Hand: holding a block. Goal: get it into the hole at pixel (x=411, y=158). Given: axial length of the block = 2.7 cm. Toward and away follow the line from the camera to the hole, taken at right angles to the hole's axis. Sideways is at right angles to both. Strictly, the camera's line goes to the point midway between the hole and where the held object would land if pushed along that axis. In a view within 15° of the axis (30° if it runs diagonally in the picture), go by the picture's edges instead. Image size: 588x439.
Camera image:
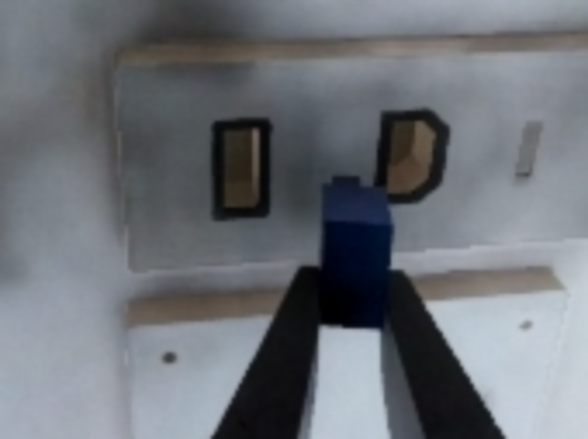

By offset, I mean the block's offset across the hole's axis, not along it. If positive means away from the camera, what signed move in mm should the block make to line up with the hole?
-2.5 mm
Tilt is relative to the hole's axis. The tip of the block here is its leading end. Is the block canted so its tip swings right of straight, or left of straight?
Right
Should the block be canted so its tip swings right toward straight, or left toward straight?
Left
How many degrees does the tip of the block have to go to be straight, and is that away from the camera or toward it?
15°, toward the camera
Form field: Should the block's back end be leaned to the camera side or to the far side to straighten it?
The back end should be leaned 15° to the far side.
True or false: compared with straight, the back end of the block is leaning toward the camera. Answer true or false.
true
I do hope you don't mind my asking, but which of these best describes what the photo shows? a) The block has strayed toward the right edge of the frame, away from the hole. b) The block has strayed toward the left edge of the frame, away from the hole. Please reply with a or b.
b
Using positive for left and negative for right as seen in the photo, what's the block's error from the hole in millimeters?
+17.5 mm
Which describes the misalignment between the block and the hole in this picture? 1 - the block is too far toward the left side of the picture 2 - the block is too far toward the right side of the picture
1
